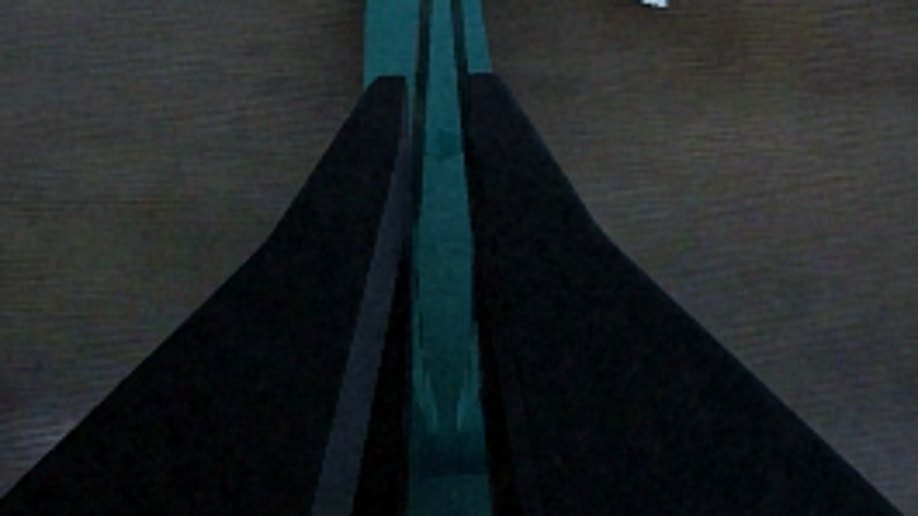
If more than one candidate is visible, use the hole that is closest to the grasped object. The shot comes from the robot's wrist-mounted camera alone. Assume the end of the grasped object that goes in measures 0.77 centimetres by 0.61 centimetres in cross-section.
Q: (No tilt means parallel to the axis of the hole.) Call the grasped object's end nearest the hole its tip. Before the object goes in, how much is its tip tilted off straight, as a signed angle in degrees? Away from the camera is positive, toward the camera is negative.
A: +7°
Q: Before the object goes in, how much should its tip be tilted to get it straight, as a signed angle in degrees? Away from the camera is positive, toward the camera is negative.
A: -7°
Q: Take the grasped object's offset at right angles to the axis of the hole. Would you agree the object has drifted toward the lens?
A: Yes
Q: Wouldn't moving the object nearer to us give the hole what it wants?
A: No
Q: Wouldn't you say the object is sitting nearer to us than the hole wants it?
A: Yes
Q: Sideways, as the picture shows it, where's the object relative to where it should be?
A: Too far left
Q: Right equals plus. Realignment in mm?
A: 1.7 mm
